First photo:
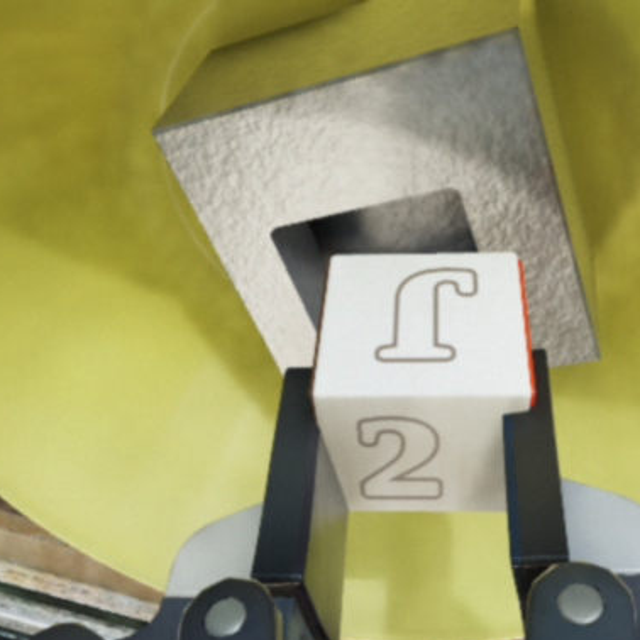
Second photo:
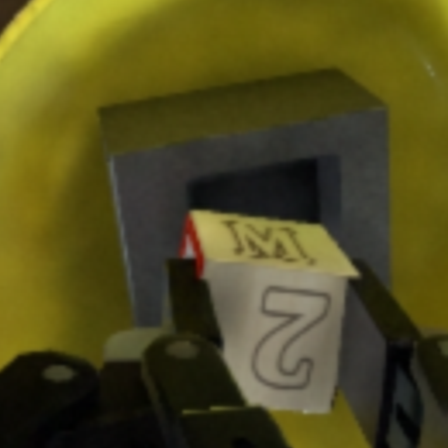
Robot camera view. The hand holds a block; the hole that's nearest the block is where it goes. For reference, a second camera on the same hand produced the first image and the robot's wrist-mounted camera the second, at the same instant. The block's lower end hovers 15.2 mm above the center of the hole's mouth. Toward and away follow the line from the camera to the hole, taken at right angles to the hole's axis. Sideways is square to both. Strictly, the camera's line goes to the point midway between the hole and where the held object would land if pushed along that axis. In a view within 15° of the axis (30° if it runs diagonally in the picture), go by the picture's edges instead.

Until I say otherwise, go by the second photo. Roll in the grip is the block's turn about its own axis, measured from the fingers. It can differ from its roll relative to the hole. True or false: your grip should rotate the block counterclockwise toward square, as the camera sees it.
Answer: True
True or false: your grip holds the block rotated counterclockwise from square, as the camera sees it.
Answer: False
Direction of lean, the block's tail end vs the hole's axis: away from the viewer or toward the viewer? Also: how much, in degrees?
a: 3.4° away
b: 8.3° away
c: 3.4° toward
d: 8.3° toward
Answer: d
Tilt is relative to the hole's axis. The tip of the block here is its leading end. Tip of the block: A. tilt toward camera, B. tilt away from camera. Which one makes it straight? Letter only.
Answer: A
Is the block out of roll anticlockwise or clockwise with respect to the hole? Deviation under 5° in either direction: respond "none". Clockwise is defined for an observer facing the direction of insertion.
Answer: clockwise
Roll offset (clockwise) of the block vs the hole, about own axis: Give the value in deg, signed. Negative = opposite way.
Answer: +16.5
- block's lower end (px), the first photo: [424, 317]
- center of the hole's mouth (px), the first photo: [389, 286]
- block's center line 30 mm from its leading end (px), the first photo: [422, 458]
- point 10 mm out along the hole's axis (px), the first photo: [382, 318]
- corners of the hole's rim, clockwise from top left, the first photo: [265, 229], [457, 185], [507, 339], [334, 369]
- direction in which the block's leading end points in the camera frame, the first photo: [0.05, -0.72, 0.69]
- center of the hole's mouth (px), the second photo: [267, 233]
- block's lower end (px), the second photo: [244, 278]
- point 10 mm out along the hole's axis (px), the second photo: [279, 251]
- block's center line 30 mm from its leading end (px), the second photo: [270, 335]
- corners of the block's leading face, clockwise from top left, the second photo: [186, 208], [325, 225], [300, 346], [166, 331]
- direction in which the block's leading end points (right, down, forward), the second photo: [-0.04, -0.28, 0.96]
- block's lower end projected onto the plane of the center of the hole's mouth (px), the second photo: [230, 249]
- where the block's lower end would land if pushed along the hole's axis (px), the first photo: [433, 266]
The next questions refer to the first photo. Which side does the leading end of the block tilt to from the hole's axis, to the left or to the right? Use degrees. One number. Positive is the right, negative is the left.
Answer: -6.3
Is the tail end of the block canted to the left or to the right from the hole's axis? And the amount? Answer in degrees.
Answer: right, 6.3°
